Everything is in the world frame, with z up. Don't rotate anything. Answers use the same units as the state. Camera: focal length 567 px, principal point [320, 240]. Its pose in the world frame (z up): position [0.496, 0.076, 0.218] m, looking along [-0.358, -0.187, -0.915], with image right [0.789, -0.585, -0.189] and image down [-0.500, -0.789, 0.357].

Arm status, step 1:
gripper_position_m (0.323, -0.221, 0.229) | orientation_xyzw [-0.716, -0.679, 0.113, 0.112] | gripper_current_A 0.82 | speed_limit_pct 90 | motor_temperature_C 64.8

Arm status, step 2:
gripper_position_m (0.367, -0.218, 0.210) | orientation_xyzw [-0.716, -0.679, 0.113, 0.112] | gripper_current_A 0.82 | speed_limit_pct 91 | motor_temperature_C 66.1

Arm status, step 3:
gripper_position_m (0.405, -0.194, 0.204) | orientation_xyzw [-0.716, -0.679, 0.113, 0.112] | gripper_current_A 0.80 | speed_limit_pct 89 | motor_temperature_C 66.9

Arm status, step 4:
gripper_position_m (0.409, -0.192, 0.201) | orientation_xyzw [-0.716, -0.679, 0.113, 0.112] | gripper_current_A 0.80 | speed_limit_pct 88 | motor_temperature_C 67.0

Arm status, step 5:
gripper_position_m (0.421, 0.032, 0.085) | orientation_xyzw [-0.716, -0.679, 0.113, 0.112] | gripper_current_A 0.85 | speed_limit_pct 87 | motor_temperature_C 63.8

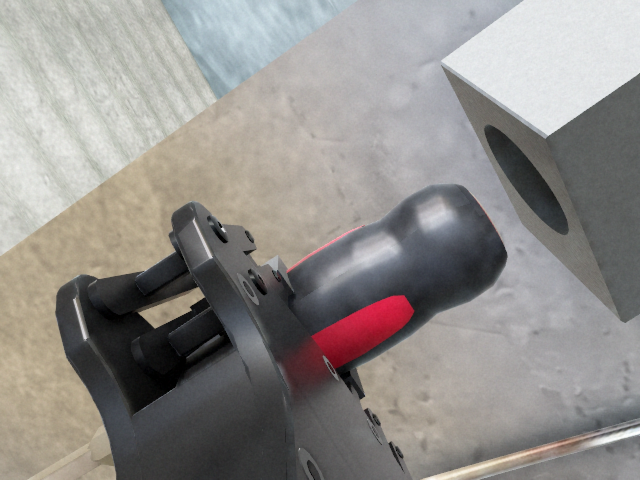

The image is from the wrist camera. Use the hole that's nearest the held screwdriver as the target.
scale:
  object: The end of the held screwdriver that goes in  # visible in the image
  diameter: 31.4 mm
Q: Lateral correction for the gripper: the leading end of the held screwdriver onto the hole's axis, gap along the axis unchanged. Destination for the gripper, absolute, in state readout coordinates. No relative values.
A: (0.420, 0.034, 0.082)
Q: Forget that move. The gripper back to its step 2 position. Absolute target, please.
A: (0.367, -0.218, 0.210)
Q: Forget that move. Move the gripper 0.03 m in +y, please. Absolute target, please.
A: (0.421, 0.062, 0.085)
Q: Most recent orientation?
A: [-0.716, -0.679, 0.113, 0.112]
